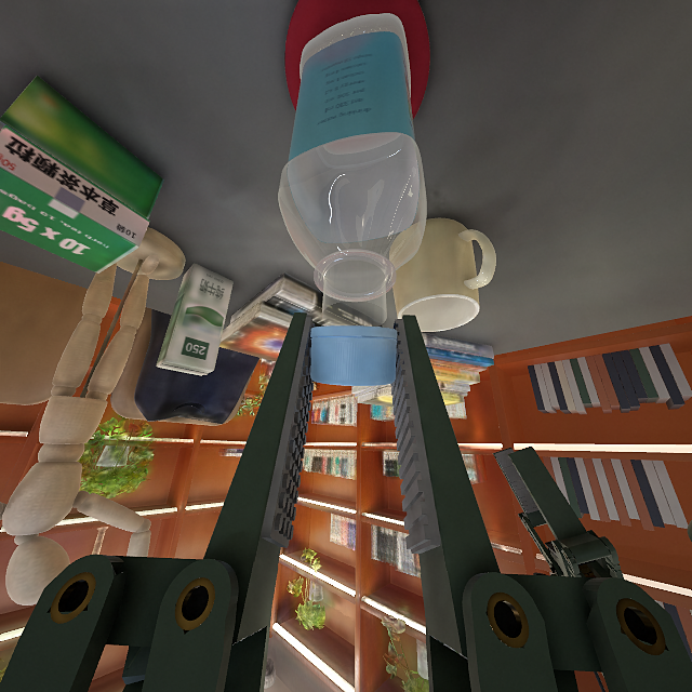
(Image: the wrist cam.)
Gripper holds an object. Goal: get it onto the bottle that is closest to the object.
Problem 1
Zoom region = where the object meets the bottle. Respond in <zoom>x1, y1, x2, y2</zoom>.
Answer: <zoom>220, 160, 470, 410</zoom>
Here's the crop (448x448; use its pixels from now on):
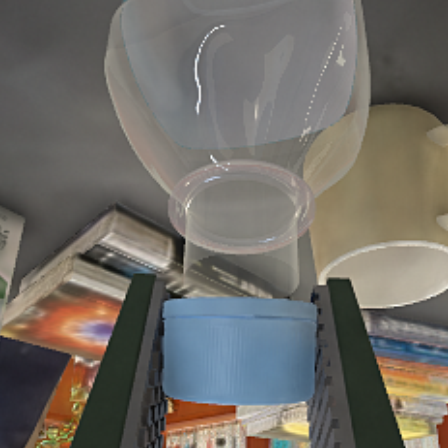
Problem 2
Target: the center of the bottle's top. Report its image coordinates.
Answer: (241, 216)
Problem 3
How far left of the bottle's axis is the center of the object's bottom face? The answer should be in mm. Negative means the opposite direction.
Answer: 0.0
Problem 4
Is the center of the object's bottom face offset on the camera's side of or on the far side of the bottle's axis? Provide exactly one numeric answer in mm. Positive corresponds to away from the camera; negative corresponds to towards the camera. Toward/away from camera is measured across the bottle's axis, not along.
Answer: -2.1
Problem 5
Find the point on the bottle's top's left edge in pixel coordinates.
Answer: (168, 216)
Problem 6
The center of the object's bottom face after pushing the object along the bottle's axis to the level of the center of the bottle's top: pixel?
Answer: (241, 211)
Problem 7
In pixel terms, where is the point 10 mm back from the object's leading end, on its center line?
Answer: (238, 353)
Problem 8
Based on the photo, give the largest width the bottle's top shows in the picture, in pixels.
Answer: 147
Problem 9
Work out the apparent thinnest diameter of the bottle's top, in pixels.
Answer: 90
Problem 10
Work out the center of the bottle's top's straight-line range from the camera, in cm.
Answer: 10.9 cm
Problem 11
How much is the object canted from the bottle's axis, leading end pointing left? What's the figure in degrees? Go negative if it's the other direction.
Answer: -1
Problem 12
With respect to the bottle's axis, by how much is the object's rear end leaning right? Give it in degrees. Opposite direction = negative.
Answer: -1
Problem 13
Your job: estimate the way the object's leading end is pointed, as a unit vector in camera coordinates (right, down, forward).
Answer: [0.02, -1.00, 0.02]
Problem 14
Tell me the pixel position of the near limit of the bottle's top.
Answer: (242, 164)
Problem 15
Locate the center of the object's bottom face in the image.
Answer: (240, 304)
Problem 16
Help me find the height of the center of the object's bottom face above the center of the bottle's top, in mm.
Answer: 23.2
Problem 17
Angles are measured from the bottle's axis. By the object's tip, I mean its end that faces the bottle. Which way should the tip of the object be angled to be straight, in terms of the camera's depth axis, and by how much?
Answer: Away from the camera, 20°
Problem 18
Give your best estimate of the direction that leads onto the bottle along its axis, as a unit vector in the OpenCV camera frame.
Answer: [0.02, -0.93, 0.37]
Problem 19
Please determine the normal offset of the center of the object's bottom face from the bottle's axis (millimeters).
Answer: 2.1
